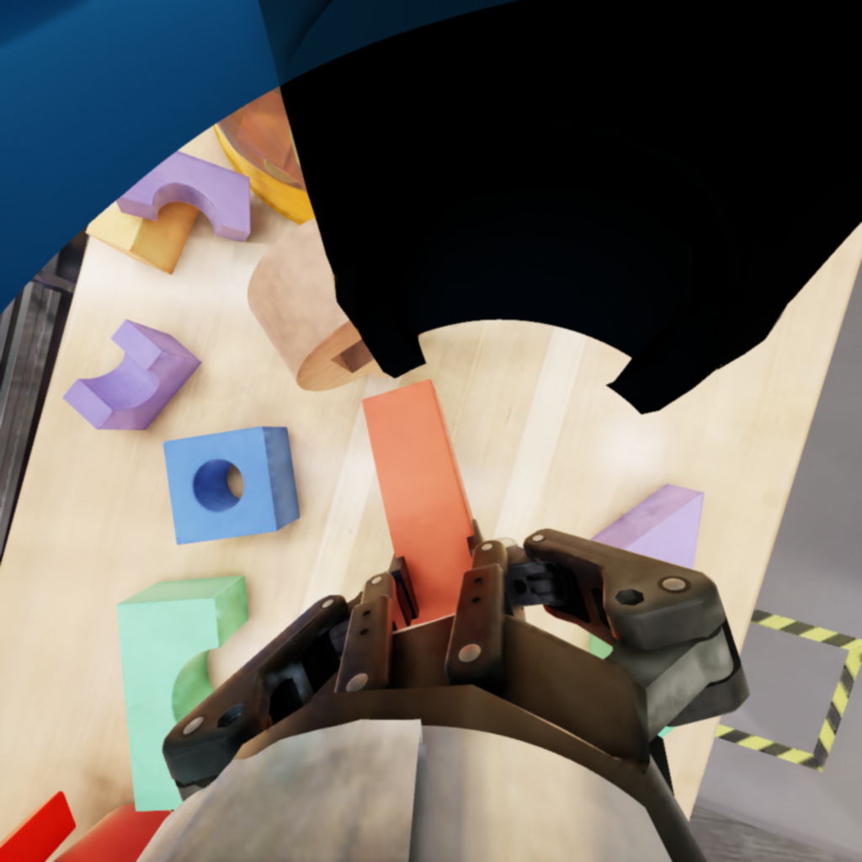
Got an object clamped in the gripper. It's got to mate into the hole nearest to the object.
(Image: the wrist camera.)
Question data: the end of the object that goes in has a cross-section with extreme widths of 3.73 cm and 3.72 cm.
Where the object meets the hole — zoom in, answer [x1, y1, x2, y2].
[220, 290, 620, 690]
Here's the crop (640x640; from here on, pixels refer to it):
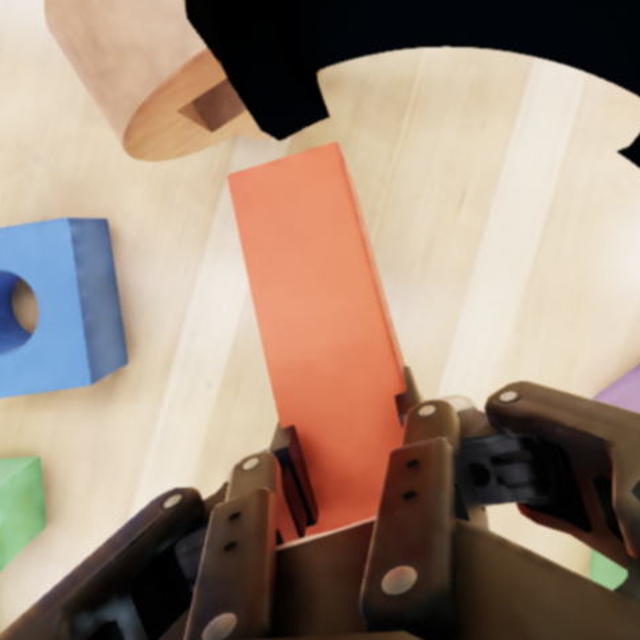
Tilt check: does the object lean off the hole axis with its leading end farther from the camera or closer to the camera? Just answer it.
farther
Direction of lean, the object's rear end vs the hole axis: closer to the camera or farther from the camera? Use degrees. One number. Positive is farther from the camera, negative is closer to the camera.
-14.1
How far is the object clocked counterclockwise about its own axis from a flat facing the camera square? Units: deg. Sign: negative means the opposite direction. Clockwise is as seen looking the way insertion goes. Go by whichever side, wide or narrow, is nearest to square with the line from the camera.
8.1
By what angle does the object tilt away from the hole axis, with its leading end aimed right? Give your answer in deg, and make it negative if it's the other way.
16.9
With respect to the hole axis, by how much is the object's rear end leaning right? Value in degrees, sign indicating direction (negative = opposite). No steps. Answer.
-16.9
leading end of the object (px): (294, 176)
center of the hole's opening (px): (243, 92)
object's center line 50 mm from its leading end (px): (330, 317)
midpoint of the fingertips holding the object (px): (357, 409)
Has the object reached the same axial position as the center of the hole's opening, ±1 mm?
no
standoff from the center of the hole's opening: 34.4 mm
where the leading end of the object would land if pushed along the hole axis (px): (241, 92)
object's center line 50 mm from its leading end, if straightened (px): (372, 299)
